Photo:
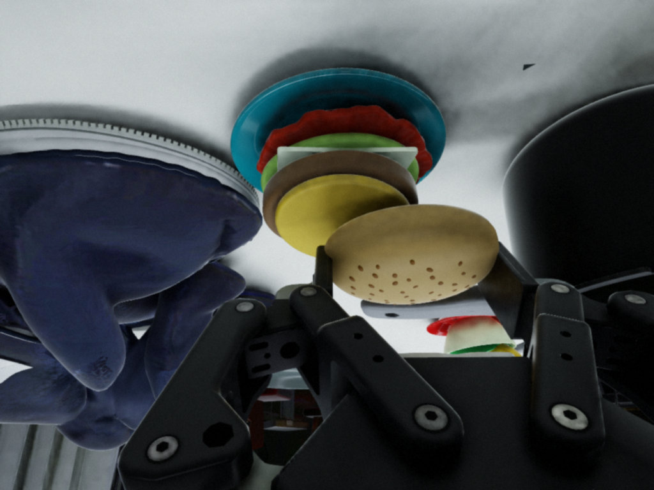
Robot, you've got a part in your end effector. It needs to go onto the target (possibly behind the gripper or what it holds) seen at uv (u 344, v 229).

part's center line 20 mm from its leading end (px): (412, 292)
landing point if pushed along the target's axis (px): (403, 217)

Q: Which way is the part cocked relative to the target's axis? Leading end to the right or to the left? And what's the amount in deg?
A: right, 1°
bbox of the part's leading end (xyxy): [324, 201, 494, 276]
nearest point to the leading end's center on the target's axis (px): (345, 256)
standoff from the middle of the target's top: 13 mm

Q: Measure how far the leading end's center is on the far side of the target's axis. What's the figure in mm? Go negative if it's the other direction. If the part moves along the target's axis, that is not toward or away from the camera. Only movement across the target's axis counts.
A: -5
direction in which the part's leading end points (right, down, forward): [-0.02, -0.90, 0.44]
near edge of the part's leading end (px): (409, 202)
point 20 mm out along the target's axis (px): (346, 272)
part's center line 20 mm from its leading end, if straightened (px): (412, 292)
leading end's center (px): (406, 245)
